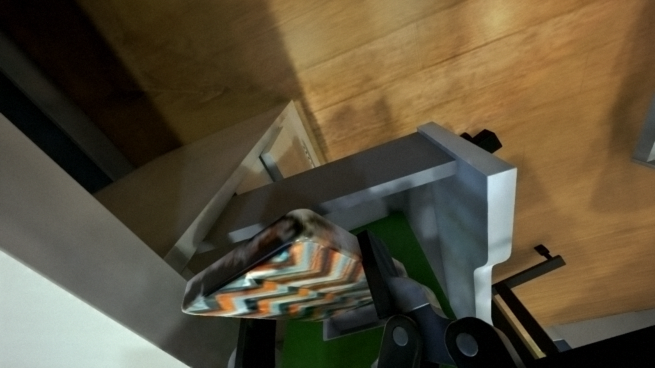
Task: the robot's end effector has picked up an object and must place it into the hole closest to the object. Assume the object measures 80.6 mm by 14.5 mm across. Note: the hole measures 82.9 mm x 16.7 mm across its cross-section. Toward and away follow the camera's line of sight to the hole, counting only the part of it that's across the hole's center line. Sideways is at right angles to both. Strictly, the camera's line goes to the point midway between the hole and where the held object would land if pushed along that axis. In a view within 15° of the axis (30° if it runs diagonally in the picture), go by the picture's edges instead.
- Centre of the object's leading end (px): [359, 294]
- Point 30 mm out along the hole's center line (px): [358, 295]
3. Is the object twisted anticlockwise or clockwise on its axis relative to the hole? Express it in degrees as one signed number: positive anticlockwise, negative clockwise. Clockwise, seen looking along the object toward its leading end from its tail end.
0
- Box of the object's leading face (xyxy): [319, 264, 410, 321]
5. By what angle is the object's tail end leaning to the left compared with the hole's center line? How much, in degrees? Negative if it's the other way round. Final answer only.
+19
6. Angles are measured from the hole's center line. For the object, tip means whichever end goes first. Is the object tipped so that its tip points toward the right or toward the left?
Its tip points toward the right.
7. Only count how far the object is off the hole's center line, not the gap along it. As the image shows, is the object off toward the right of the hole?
Yes
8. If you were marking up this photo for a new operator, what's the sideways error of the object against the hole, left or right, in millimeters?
Right, 1.4 mm
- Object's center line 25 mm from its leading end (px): [340, 289]
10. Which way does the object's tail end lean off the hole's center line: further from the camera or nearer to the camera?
Nearer
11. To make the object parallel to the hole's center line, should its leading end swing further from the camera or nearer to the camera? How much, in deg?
12 degrees nearer
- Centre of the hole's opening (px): [373, 315]
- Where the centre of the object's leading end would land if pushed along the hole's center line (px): [374, 313]
